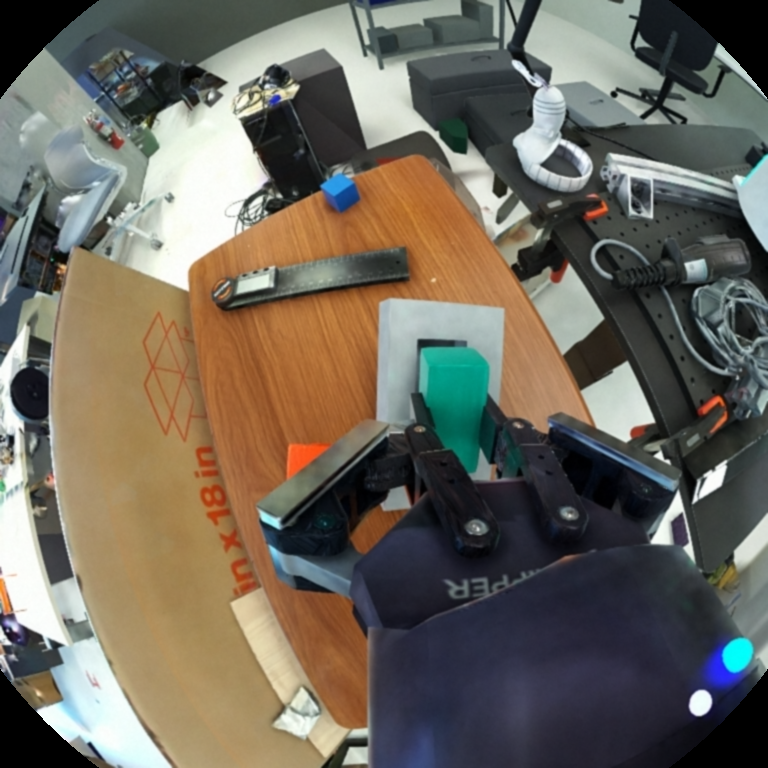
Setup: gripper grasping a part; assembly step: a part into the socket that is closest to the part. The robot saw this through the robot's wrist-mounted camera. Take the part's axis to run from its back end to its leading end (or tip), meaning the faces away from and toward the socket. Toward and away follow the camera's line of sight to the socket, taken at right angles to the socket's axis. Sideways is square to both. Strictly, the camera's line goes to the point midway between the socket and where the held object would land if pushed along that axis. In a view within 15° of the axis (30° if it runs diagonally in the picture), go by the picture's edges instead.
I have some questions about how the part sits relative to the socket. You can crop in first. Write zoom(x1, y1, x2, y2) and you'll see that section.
zoom(340, 290, 550, 500)
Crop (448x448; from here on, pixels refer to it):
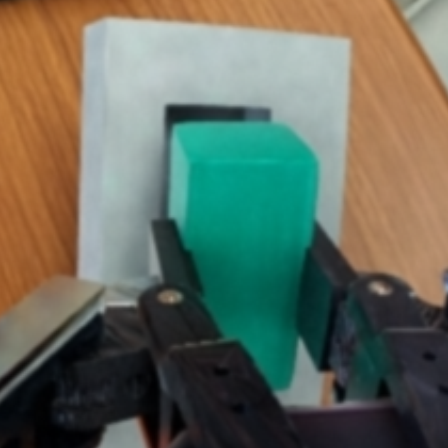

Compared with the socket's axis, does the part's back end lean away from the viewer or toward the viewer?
toward

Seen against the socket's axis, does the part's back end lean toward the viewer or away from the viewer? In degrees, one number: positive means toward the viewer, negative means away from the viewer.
6

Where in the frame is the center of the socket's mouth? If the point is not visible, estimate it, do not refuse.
(214, 220)

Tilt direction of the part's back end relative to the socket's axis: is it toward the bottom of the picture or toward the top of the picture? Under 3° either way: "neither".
down

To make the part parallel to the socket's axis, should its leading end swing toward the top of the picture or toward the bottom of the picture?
down

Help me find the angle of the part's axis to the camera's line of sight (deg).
27°

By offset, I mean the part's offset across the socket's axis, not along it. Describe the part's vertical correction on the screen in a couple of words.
Move it up

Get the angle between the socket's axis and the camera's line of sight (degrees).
25°

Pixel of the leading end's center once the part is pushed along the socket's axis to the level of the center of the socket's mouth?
(204, 224)

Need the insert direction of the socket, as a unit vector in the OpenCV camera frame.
[-0.23, -0.15, 0.96]

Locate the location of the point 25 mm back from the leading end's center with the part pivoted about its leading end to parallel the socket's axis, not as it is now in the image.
(266, 254)

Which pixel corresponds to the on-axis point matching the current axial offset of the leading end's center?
(232, 228)

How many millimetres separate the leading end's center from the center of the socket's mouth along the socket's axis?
12.2 mm

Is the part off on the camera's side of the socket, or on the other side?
the camera's side

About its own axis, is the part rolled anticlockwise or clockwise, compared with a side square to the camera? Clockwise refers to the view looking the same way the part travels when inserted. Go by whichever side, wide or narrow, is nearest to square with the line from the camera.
clockwise

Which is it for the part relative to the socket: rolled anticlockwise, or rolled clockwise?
anticlockwise

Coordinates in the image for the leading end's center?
(222, 233)

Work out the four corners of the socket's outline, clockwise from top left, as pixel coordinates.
(163, 103), (271, 107), (257, 325), (153, 333)
